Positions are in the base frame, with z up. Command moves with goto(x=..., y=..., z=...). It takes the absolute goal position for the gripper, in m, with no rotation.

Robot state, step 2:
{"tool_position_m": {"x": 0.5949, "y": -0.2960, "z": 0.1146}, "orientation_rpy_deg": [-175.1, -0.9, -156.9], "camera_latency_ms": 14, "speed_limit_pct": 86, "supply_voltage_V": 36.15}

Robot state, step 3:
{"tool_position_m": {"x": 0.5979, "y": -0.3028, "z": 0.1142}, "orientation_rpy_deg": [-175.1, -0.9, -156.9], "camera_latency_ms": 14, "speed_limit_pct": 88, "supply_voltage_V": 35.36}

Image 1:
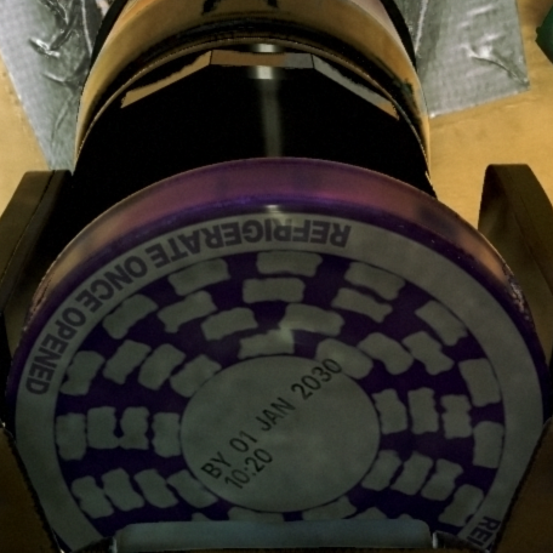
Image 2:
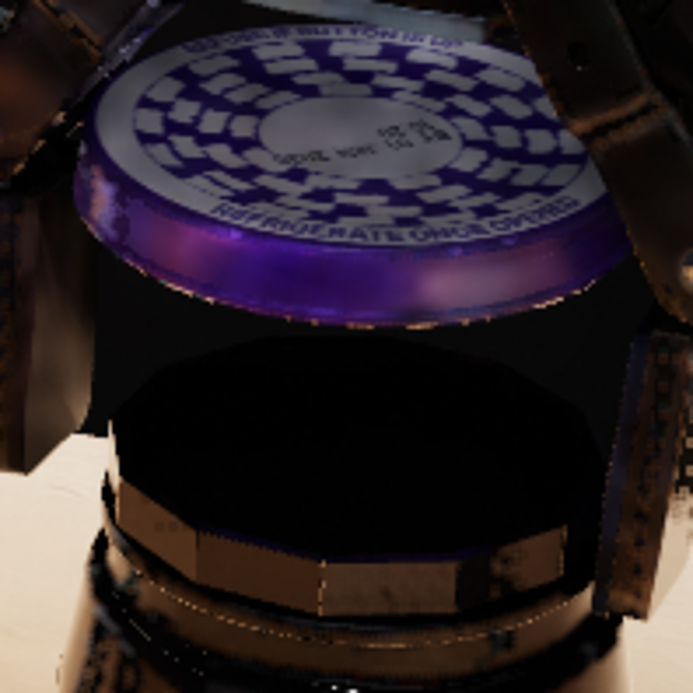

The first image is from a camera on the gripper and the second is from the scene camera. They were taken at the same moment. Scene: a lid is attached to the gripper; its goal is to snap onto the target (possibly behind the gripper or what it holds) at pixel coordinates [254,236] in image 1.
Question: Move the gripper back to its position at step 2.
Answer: goto(x=0.5949, y=-0.2960, z=0.1146)

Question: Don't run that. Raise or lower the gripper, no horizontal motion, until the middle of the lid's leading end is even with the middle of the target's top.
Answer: goto(x=0.5979, y=-0.3028, z=0.0848)

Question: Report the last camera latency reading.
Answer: 14 ms
